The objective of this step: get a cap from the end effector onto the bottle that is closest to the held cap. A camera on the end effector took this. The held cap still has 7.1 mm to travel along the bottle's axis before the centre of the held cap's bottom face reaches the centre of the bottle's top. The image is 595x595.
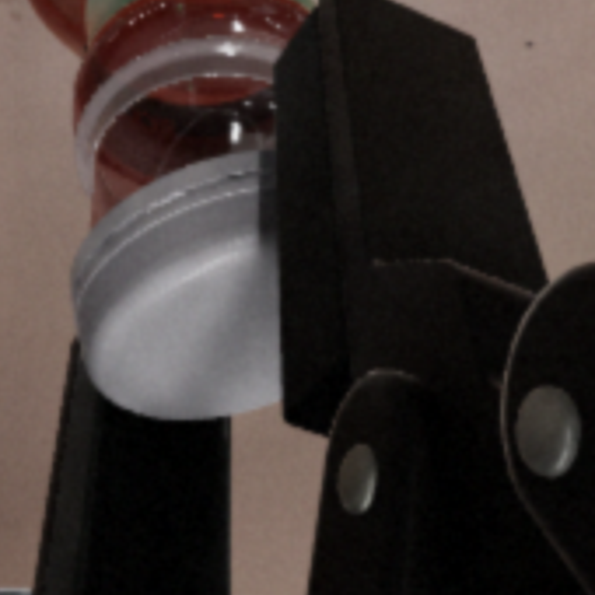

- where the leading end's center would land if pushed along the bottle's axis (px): x=223, y=210
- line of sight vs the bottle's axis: 47°
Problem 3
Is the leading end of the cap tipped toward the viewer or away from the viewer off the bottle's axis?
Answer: toward
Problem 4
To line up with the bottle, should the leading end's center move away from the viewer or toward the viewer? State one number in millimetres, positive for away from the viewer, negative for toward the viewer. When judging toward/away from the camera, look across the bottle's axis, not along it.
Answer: 3.3
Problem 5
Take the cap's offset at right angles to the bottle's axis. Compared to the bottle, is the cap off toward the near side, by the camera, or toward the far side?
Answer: Toward the near side, 3.3 mm.
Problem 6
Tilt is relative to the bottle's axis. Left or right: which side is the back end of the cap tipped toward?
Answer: Right
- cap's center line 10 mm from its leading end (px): x=246, y=324
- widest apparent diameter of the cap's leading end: 316 px
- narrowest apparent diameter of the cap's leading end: 173 px
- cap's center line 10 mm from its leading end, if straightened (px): x=231, y=318
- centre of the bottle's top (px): x=220, y=228
